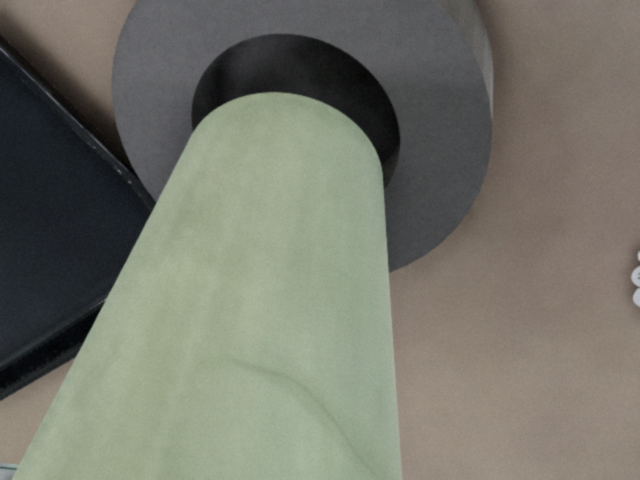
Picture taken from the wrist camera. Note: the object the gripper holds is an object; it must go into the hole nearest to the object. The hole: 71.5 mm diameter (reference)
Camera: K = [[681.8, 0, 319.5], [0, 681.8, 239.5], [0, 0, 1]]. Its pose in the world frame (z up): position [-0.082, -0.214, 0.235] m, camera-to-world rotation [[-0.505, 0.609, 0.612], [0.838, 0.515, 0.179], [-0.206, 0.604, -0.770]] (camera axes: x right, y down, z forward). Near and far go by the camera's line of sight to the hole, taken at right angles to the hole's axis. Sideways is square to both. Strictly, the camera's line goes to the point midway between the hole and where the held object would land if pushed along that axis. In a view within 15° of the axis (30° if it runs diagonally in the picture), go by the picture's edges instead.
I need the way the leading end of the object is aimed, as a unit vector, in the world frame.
[-0.04, -0.16, -0.99]
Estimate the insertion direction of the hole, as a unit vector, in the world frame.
[0.00, 0.00, -1.00]
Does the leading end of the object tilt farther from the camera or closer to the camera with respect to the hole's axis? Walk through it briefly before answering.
Leading end at (284, 172)
50 mm back along its center line: (261, 282)
If it were straight, that would be at (240, 266)
The difference has a component of 7.7 px farther from the camera
At about 2.54 px/mm, that's 7.7 / 2.54 = 3.0 mm
Its back end leans asin(3.0 / 50) = 3° that way, so its leading end points closer to the camera
Final answer: closer
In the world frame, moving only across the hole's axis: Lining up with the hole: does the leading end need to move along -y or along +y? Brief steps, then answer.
Move right ≈ -2.3 mm, along [-0.14, 0.99, 0.00]
Move farther from the camera ≈ -9.8 mm, along [0.99, 0.14, 0.00]
y: -2.3 × 0.99 + -9.8 × 0.14 = -3.6 mm
Final answer: -y
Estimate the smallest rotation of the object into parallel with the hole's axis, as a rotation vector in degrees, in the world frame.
[9, -2, 0]
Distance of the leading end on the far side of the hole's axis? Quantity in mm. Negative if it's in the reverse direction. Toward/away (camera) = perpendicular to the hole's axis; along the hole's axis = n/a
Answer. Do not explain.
9.8
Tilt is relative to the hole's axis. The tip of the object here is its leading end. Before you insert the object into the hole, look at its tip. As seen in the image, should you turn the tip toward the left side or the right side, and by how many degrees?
The right side, 9 degrees
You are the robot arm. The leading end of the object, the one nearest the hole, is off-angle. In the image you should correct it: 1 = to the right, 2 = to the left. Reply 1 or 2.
1
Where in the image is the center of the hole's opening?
(293, 137)
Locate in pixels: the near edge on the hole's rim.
(336, 46)
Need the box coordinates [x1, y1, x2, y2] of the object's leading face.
[190, 89, 380, 240]
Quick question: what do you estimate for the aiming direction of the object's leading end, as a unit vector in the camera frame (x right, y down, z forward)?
[0.09, -0.70, 0.71]
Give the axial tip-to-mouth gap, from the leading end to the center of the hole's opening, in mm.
6.4 mm
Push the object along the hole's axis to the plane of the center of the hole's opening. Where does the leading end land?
(289, 162)
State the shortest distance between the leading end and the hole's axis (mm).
10.1 mm
